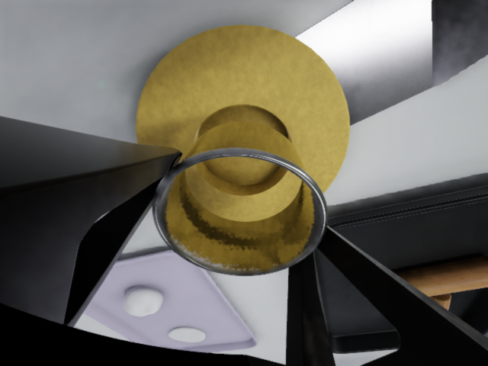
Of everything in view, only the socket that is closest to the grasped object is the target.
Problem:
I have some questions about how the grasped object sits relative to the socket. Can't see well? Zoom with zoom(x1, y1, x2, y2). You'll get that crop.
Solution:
zoom(130, 50, 340, 260)
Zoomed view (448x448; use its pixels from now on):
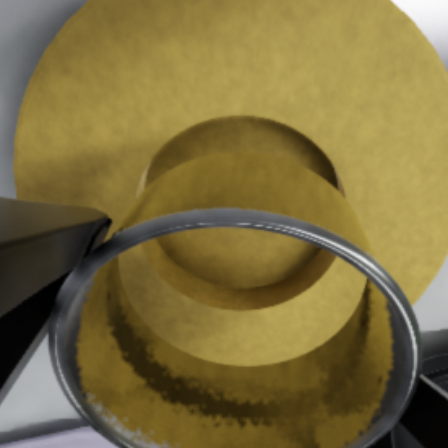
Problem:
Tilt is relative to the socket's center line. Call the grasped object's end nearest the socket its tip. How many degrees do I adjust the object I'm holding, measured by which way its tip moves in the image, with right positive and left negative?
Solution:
-2°
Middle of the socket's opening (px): [240, 226]
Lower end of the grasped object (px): [241, 277]
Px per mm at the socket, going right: 3.2
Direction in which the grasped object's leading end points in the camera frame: [0.05, -0.57, 0.82]
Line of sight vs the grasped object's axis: 34 degrees
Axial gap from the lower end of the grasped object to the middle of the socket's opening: 27.6 mm
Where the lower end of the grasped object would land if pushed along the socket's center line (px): [242, 229]
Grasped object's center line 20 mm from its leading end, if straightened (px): [240, 327]
